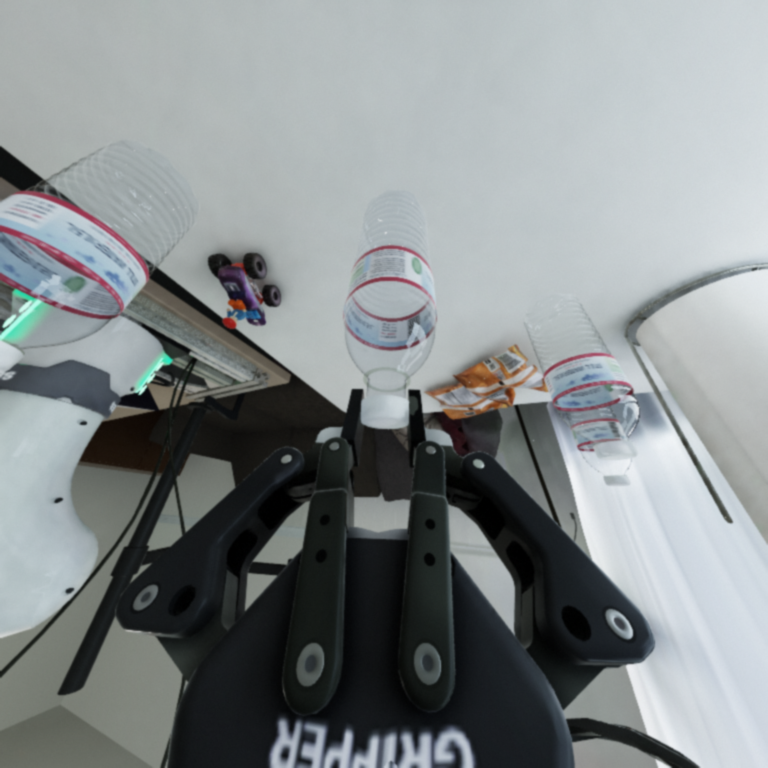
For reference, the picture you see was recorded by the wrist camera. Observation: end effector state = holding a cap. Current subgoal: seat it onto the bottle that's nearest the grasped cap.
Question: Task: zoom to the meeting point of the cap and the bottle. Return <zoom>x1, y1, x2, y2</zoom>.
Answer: <zoom>340, 350, 440, 450</zoom>
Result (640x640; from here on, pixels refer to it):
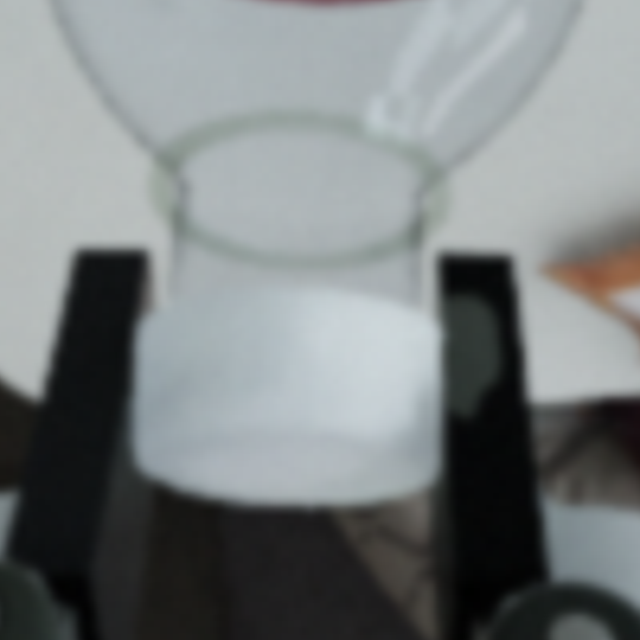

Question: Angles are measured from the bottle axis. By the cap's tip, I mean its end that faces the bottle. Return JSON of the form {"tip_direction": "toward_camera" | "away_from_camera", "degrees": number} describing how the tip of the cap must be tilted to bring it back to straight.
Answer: {"tip_direction": "away_from_camera", "degrees": 5}

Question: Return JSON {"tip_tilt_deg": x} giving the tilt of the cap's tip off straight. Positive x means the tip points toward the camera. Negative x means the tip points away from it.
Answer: {"tip_tilt_deg": 5}

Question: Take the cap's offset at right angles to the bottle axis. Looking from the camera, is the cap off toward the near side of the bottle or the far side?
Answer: Far side

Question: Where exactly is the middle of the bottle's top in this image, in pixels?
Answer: (294, 299)

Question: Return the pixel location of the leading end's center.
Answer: (292, 343)

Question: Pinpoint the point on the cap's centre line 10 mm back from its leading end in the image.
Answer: (288, 453)

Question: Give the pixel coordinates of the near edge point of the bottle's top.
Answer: (297, 237)

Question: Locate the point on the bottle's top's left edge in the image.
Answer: (166, 292)

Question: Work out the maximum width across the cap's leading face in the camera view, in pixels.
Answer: 320

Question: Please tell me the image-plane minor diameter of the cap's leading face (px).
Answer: 107

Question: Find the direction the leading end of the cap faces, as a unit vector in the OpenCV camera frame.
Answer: [0.04, -0.91, 0.41]

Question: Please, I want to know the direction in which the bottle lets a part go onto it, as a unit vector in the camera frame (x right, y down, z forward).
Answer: [0.05, -0.87, 0.49]

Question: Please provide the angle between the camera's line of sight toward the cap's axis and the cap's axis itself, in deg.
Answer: 71

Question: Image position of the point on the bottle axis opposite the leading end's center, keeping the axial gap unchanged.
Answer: (292, 332)

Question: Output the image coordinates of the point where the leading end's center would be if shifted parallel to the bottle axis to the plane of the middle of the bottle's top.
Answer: (294, 310)
